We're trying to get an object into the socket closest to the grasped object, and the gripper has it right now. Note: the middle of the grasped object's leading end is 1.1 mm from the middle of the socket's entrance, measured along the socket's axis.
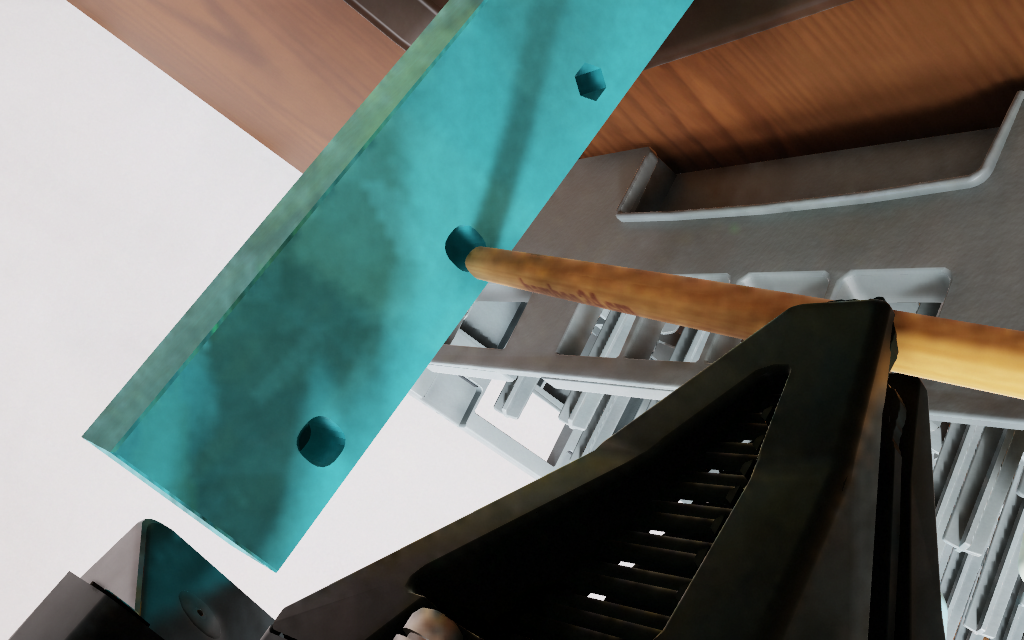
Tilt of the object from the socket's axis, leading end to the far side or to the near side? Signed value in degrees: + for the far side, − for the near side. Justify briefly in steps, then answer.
Leading end at x=478, y=262
50 mm back along its center line: x=585, y=282
If it were straight, that would be at x=611, y=250
The difference has a component of 26.6 px to the near side
At about 4.36 px/mm, that's 26.6 / 4.36 = 6.1 mm
Its back end leans asin(6.1 / 50) = 7° that way, so its leading end points to the far side
Answer: 7
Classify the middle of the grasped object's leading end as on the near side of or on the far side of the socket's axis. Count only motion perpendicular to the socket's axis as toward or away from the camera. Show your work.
Leading end at x=478, y=262, socket at x=466, y=248
Gap along the axis ≈ 1.1 mm
Pushed straight in, it lands at x=475, y=262
Its miss has a component of 8.3 px to the far side
Scale that way ≈ 3.83 px/mm
Offset = 8.3 / 3.83 = 2.2 mm
Answer: Far side
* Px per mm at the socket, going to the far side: 3.9
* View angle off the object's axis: 24°
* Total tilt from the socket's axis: 9°
